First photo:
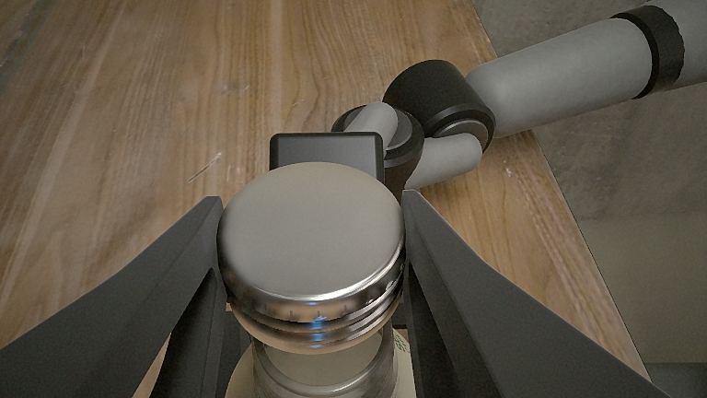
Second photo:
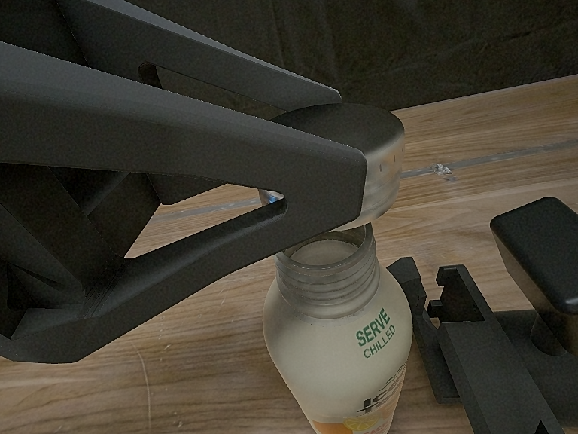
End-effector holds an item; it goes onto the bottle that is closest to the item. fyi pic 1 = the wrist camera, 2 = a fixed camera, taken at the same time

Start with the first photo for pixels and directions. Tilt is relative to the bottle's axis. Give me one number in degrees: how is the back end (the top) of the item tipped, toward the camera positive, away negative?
-3°
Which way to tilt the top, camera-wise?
Toward the camera.
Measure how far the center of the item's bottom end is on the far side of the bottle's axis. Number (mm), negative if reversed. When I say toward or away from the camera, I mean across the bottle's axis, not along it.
3.8
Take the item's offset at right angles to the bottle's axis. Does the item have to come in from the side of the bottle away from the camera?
Yes
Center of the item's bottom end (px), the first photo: [316, 273]
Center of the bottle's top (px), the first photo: [322, 324]
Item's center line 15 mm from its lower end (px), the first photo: [311, 228]
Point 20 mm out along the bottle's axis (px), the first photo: [318, 278]
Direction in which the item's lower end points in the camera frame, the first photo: [0.00, 0.70, 0.71]
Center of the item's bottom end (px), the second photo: [326, 185]
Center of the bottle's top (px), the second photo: [319, 229]
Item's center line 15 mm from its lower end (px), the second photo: [323, 135]
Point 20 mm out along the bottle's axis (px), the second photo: [311, 177]
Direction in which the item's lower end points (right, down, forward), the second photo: [0.14, 0.76, 0.64]
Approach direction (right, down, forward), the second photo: [0.19, 0.75, 0.64]
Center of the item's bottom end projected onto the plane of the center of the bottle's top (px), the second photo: [331, 226]
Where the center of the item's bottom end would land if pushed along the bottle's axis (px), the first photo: [319, 310]
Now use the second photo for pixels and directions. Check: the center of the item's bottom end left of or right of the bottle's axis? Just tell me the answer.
Right
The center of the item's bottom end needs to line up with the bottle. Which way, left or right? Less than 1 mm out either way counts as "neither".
Left
